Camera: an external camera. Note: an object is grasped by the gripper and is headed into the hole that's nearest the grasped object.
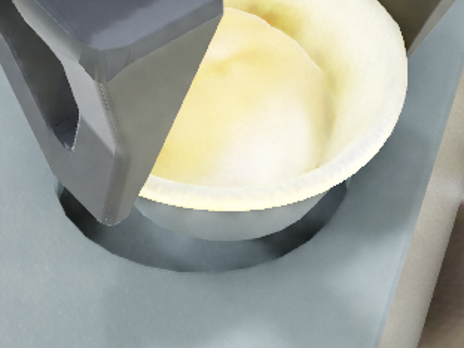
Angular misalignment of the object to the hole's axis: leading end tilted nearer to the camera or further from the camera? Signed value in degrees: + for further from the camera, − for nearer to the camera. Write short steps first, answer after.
If it were straight, the object would be seen about 42° from end-on
It's seen about 41° from end-on
Its back end leans 42 - 41 = 1° nearer to the camera, so its leading end points further from the camera
=> 1

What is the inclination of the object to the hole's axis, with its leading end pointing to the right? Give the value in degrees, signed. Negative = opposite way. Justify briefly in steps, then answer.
Leading end at [223, 162]
20 mm back along its center line: [225, 72]
If it were straight, that would be at [223, 70]
The difference has a component of 2.2 px to the right
At about 6.81 px/mm, that's 2.2 / 6.81 = 0.3 mm
Its back end leans asin(0.3 / 20) = 1° that way, so its leading end points to the left
=> -1

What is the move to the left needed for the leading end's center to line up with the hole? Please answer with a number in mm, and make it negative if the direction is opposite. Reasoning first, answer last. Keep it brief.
Leading end at [223, 162], hole at [200, 156]
Gap along the axis ≈ 2.3 mm
Pushed straight in, it lands at [223, 172]
Its miss has a component of 22.6 px to the right
Scale that way ≈ 6.61 px/mm
Offset = 22.6 / 6.61 = 3.4 mm
=> 3.4

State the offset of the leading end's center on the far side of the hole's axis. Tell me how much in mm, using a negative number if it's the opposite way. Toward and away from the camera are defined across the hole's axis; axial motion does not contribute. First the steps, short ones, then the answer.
Leading end at [223, 162], hole at [200, 156]
Gap along the axis ≈ 2.3 mm
Pushed straight in, it lands at [223, 172]
Its miss has a component of 15.7 px nearer to the camera
Scale that way ≈ 4.9 px/mm
Offset = 15.7 / 4.9 = 3.2 mm
=> -3.2
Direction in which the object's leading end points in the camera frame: [-0.02, 0.66, 0.75]
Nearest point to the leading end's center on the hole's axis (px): [200, 146]
